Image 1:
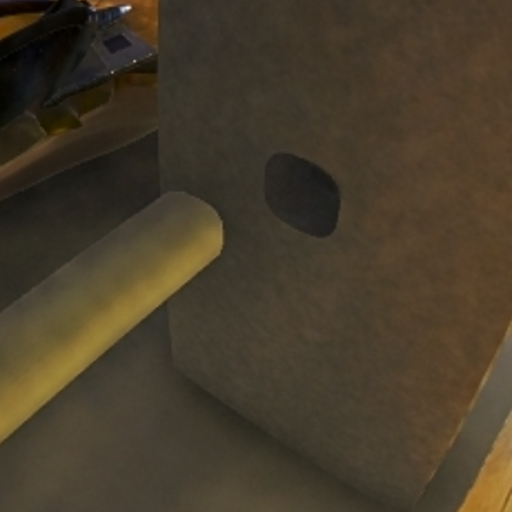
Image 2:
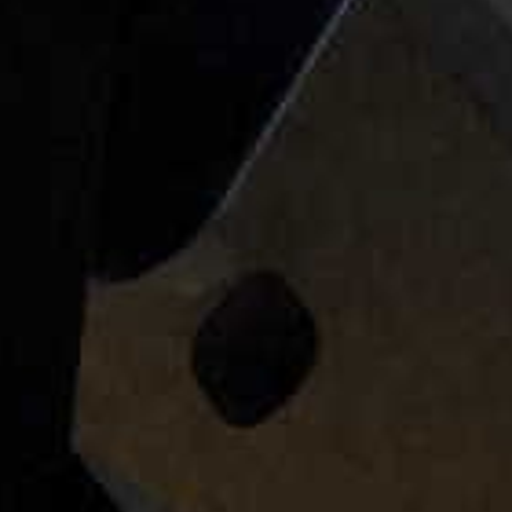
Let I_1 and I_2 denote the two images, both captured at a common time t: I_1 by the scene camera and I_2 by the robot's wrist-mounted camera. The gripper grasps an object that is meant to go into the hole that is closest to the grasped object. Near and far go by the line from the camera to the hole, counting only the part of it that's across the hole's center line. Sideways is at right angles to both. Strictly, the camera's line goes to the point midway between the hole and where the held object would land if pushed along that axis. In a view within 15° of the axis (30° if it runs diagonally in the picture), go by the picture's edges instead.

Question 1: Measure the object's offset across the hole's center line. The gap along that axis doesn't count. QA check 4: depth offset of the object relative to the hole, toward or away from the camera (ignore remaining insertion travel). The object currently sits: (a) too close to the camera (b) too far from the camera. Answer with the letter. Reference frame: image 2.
a
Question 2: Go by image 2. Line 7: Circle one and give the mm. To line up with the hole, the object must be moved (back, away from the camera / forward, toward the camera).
Back, away from the camera, 2.8 mm
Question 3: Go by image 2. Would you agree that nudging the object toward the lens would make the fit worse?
Yes
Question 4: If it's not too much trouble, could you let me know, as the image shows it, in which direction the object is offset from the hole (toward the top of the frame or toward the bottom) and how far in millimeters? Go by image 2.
Toward the top of the frame, 8.2 mm
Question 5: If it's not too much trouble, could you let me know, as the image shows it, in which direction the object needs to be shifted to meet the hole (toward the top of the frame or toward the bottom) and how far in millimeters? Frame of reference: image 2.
Toward the bottom of the frame, 8.2 mm
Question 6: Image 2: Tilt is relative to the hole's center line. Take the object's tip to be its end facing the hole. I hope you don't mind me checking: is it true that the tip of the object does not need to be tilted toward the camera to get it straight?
Yes
